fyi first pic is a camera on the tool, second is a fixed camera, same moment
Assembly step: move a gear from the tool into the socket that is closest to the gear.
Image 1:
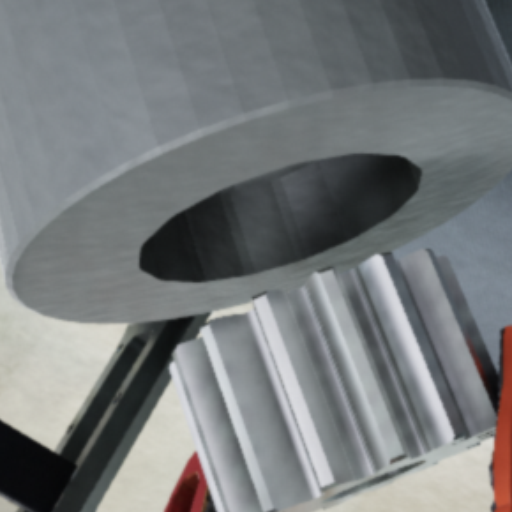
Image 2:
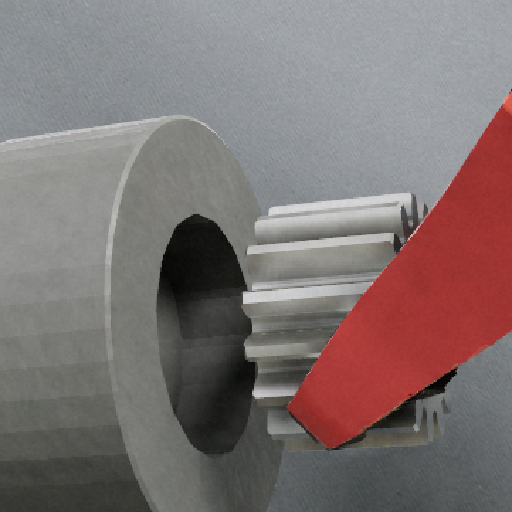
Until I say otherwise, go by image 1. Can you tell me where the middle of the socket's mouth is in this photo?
(283, 223)

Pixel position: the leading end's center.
(310, 313)

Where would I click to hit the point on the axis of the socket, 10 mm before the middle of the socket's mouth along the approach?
(304, 285)

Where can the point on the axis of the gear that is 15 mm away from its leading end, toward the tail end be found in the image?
(348, 411)

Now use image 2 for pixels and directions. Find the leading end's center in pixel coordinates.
(282, 328)

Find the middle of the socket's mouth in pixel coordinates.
(209, 335)

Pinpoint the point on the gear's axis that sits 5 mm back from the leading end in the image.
(310, 326)

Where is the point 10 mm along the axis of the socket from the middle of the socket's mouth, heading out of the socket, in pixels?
(261, 330)

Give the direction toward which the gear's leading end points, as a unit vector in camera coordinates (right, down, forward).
[-0.93, 0.09, 0.37]

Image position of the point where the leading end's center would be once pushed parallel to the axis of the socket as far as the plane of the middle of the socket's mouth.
(208, 335)

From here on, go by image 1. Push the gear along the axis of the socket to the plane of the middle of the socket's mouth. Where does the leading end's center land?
(281, 224)

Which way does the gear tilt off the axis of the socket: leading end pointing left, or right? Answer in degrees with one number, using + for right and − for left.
-2

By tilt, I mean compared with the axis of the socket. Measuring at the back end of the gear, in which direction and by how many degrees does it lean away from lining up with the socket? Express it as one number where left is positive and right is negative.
-2°
